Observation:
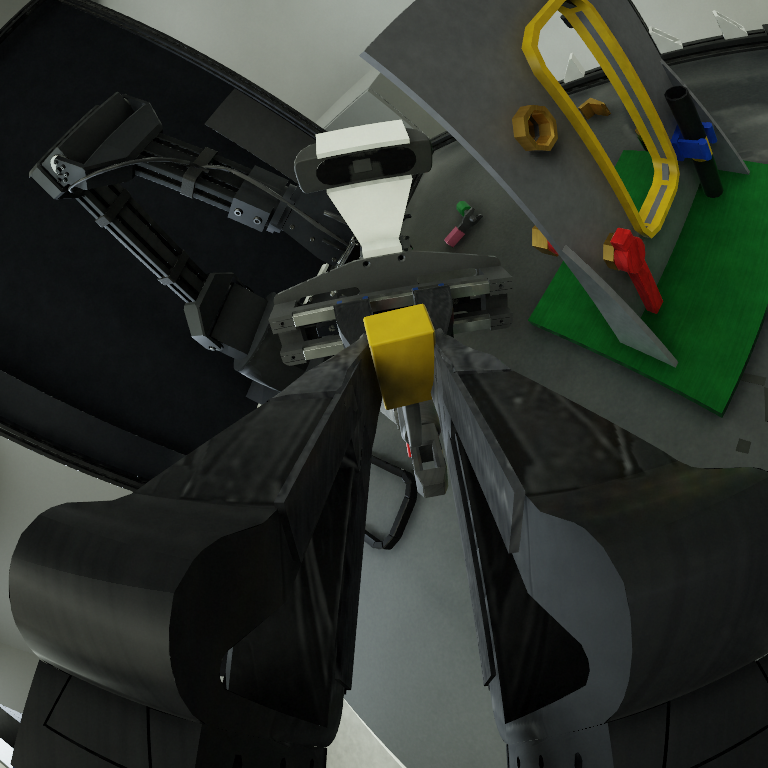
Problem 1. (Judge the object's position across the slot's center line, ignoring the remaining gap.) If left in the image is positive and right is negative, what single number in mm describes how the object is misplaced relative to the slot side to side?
+2.9 mm
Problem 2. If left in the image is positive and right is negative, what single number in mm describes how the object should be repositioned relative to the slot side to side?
-2.9 mm
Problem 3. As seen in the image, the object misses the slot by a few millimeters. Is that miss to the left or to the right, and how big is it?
To the left, 2.9 mm
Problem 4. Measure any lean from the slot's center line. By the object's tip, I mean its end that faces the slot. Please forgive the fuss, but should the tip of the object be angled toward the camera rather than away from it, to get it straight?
Yes
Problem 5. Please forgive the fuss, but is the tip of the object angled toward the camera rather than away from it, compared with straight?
No
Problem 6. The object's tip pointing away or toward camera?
away
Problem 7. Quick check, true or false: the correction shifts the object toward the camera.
True
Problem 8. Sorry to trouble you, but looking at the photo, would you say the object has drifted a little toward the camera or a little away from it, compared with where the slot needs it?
away
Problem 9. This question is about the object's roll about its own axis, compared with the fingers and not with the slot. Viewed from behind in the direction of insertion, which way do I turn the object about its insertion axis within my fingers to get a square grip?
Clockwise
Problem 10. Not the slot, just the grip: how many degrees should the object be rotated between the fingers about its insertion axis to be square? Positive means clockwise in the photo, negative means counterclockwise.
11°
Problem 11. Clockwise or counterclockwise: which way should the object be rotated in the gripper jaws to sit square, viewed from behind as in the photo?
Clockwise
